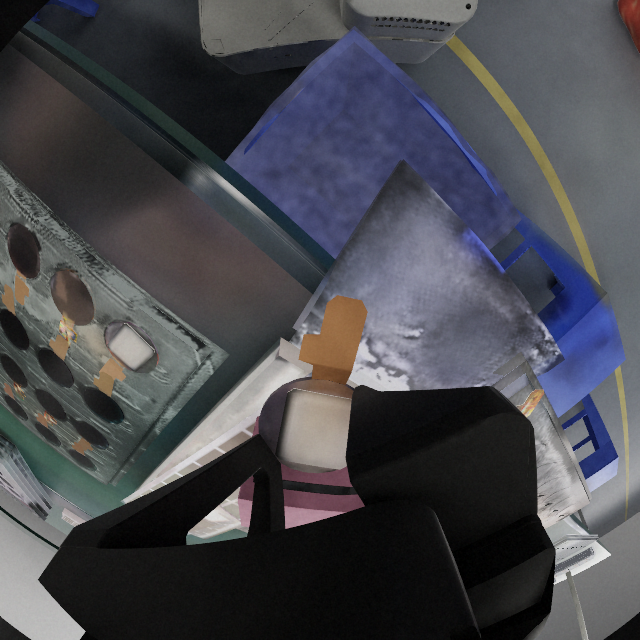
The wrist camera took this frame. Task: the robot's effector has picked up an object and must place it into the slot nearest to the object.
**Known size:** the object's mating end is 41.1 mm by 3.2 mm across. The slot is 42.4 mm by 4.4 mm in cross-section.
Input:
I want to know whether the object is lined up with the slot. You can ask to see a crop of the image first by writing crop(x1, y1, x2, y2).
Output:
crop(40, 250, 410, 620)
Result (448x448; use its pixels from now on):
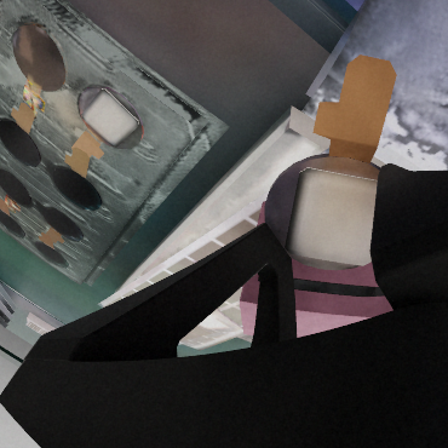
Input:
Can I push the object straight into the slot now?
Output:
No. Swing the object's back end 15 deg to the near side, pivoting on its leading end. Shift the object 1.5 mm right and 6.8 mm to the far side. Then push it straight in.
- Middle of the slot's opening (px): [322, 287]
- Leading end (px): [323, 267]
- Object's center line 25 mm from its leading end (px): [336, 207]
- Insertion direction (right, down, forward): [-0.15, 0.84, 0.52]
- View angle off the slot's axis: 28 deg
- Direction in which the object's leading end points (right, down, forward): [-0.17, 0.94, 0.28]
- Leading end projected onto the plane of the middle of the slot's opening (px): [314, 301]
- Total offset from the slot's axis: 7.0 mm
